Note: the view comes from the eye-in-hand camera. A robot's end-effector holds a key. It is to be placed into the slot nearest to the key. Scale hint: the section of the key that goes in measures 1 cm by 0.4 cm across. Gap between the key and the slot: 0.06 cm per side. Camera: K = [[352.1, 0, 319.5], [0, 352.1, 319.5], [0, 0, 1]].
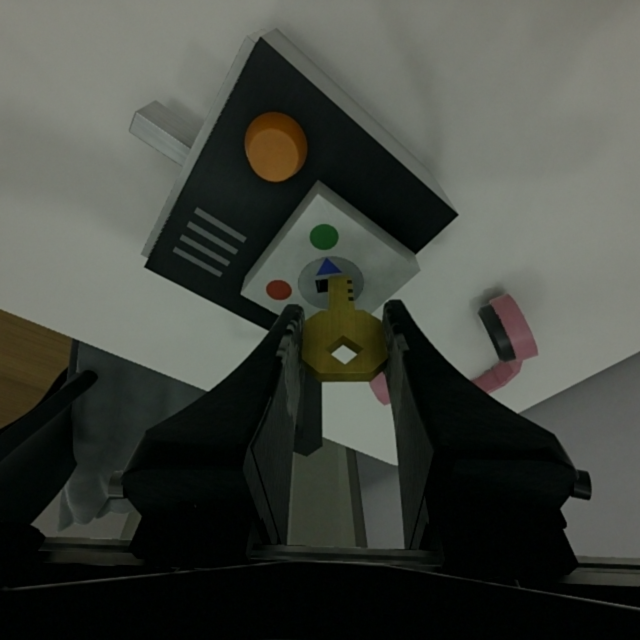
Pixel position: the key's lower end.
(339, 277)

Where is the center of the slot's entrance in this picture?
(330, 285)

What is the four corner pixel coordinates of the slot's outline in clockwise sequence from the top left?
(316, 281), (343, 277), (344, 288), (318, 291)

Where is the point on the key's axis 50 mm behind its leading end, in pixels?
(344, 368)

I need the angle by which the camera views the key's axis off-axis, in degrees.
36°

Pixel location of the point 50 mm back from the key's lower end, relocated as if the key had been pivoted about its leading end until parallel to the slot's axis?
(345, 367)

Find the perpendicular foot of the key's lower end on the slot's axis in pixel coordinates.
(331, 292)

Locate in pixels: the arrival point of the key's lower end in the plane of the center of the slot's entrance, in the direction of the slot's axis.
(339, 269)

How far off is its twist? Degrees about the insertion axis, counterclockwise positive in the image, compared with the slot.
-7

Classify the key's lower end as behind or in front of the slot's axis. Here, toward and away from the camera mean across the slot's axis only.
In front

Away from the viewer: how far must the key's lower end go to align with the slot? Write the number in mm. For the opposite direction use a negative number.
7.9
